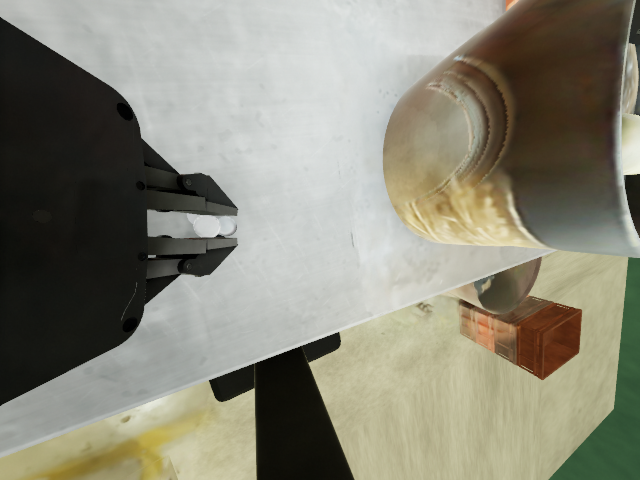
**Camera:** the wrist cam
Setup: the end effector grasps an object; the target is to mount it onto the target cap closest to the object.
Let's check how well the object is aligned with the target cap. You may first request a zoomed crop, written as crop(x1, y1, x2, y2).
crop(140, 160, 240, 260)
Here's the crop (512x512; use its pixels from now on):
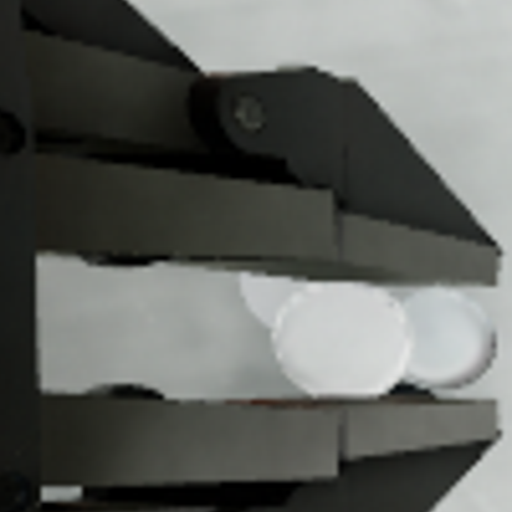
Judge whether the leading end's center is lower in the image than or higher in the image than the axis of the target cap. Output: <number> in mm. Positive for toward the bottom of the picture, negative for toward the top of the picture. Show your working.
Leading end at [346, 340], target cap at [440, 340]
Gap along the axis ≈ 26.9 mm
Pushed straight on, it lands at [377, 333]
Its miss has a component of 7.3 px toward the top of the picture
Scale that way ≈ 5.39 px/mm
Offset = 7.3 / 5.39 = 1.4 mm
Final answer: -1.4
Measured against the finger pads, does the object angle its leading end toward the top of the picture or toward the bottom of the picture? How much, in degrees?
Can't tell exactly from this view: somewhere between 29° up and 38° down. A closer look or another angle would help.
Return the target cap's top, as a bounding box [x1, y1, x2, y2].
[383, 289, 496, 391]
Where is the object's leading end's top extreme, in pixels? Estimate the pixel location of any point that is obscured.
[342, 279]
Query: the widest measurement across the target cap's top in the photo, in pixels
114 px
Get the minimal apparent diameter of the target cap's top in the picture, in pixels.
102 px
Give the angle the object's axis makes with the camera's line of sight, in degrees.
7°
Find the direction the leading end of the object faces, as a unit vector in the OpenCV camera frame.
[-0.40, -0.09, 0.91]
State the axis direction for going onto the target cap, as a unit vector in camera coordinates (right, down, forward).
[-0.33, -0.11, 0.94]
